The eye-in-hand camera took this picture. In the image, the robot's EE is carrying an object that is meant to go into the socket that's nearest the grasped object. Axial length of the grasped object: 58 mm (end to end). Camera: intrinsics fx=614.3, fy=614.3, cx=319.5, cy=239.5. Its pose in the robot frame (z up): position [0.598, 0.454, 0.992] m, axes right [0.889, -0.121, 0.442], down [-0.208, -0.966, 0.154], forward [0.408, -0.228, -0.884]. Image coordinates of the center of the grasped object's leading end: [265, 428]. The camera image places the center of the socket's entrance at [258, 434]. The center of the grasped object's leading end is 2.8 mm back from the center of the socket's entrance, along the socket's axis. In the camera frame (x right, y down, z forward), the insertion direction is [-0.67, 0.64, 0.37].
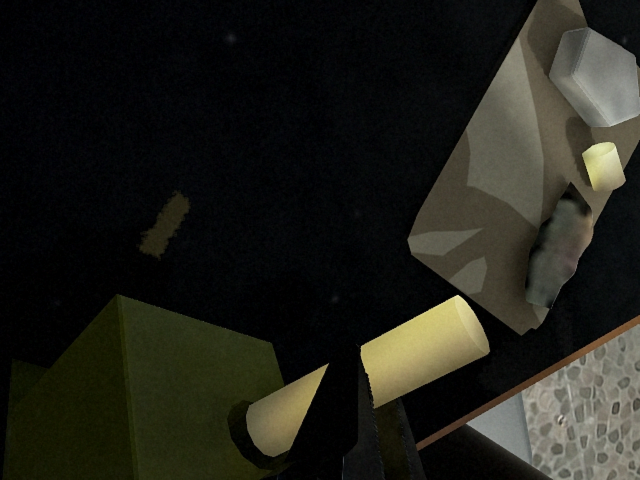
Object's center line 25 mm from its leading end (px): [346, 387]
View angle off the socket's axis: 53 degrees
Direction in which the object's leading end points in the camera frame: [-0.79, 0.49, 0.37]
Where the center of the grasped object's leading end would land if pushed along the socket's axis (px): [257, 434]
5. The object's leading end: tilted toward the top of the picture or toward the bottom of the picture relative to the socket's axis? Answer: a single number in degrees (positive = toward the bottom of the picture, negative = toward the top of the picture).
-11
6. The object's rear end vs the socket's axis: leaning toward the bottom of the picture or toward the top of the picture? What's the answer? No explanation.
Down
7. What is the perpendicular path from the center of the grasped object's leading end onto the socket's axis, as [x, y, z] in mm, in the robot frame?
[0.2, -0.1, -0.2]
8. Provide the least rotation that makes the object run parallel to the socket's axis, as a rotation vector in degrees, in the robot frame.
[-8, 0, 8]
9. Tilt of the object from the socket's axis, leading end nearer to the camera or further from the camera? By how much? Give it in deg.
1 degree nearer
